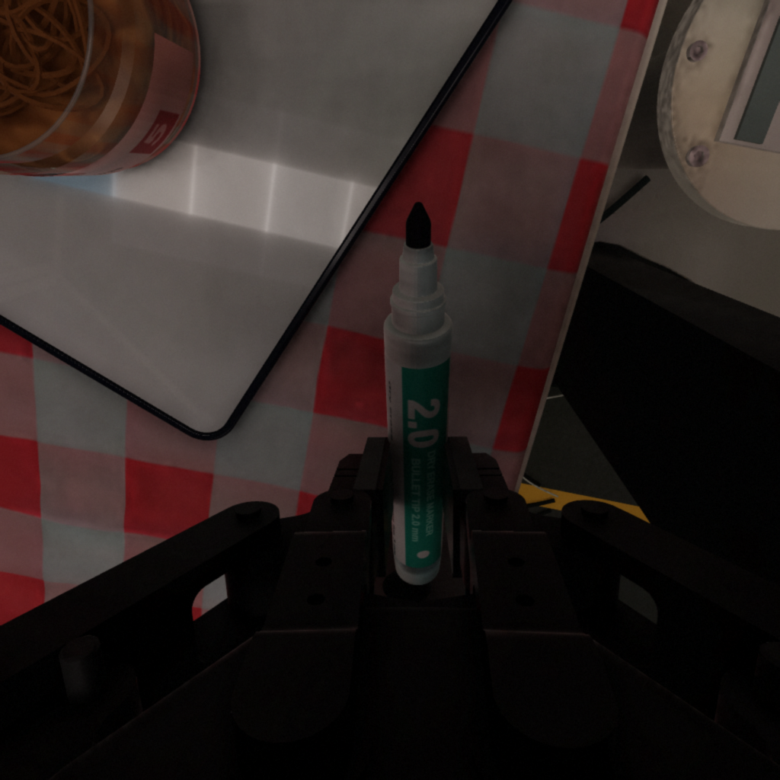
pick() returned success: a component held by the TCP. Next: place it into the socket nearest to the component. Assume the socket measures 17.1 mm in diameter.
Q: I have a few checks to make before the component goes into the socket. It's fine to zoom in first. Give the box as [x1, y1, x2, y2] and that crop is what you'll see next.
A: [290, 410, 570, 690]
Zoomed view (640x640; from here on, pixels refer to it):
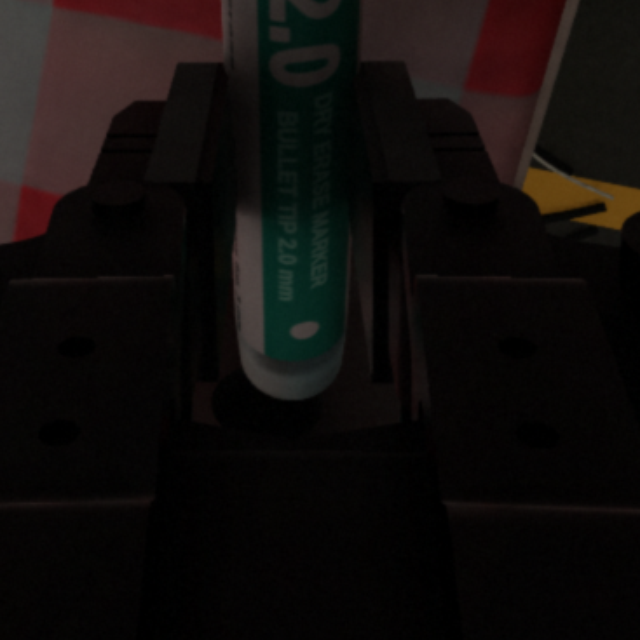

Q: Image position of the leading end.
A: [291, 359]

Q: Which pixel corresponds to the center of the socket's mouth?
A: [267, 401]

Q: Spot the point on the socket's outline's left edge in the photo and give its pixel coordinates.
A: [211, 400]

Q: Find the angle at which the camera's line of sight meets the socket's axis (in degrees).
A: 48.2

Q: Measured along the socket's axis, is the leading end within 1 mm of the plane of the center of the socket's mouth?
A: no

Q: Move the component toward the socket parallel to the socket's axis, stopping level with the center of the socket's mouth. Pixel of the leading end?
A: [290, 394]

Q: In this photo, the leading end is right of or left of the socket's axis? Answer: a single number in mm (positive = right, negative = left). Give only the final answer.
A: 3.6

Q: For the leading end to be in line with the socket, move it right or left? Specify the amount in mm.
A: 3.6 mm left

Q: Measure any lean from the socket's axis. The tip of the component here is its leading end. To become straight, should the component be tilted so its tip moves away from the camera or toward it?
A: It should be tilted so its tip moves toward the camera.

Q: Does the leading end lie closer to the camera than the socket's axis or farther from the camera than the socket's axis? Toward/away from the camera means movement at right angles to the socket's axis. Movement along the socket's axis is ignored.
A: farther

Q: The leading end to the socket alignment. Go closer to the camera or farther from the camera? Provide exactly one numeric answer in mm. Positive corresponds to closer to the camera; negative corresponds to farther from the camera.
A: 1.6
